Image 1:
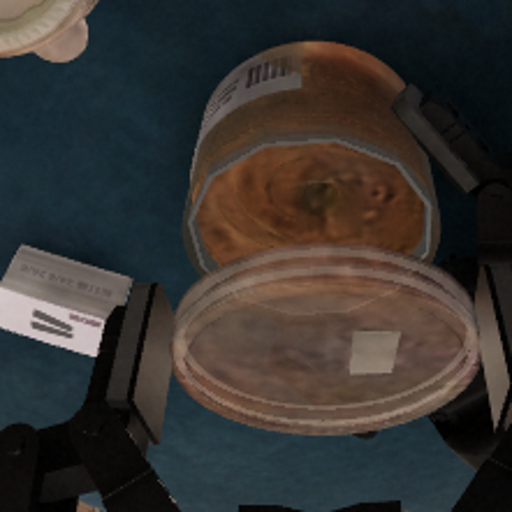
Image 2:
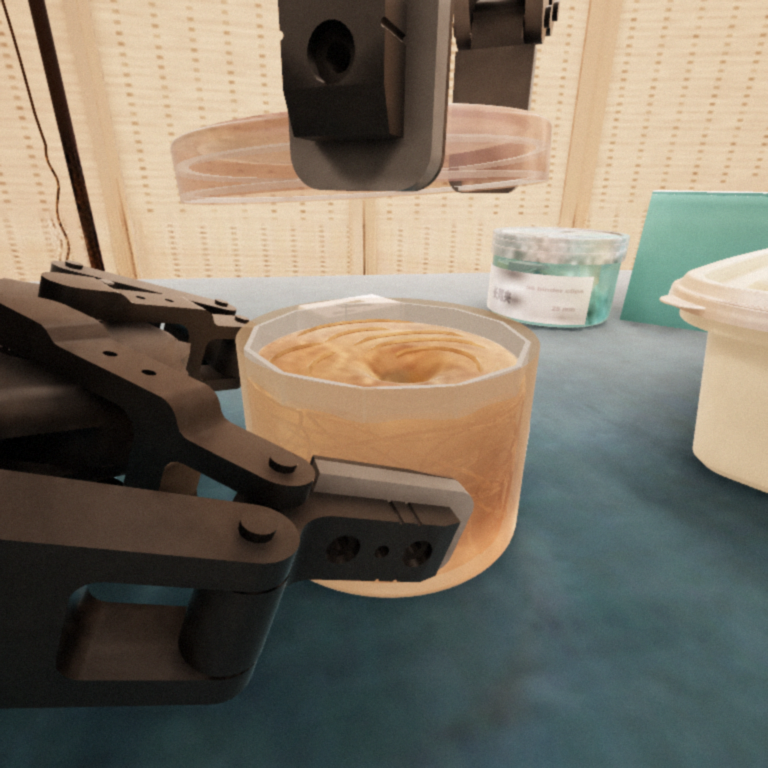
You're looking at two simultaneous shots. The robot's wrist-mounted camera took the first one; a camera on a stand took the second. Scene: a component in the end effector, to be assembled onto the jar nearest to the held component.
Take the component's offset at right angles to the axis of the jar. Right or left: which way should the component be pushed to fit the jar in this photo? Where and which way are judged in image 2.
It should be pushed to the right.
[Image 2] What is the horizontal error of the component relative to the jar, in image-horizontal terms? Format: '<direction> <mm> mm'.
left 6.2 mm
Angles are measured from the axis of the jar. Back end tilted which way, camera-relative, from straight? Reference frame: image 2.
Away from the camera.
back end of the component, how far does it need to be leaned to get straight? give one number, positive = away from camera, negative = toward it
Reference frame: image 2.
-2°
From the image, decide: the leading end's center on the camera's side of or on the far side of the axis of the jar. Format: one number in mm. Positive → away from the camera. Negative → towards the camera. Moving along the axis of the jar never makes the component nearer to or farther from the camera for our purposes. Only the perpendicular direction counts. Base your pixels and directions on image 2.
-1.2
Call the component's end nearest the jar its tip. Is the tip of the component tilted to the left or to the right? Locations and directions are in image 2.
The tip is tilted to the right.
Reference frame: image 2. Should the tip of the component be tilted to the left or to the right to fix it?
The tip should be tilted to the left.
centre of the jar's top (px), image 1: (311, 238)
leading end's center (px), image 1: (325, 340)
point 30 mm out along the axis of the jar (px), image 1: (311, 311)
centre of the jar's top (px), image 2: (387, 333)
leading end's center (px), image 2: (365, 194)
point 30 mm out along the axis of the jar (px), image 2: (389, 222)
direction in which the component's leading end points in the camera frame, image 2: [0.06, 0.93, 0.36]
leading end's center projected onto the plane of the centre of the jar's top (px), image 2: (365, 334)
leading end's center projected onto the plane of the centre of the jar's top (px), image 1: (323, 249)
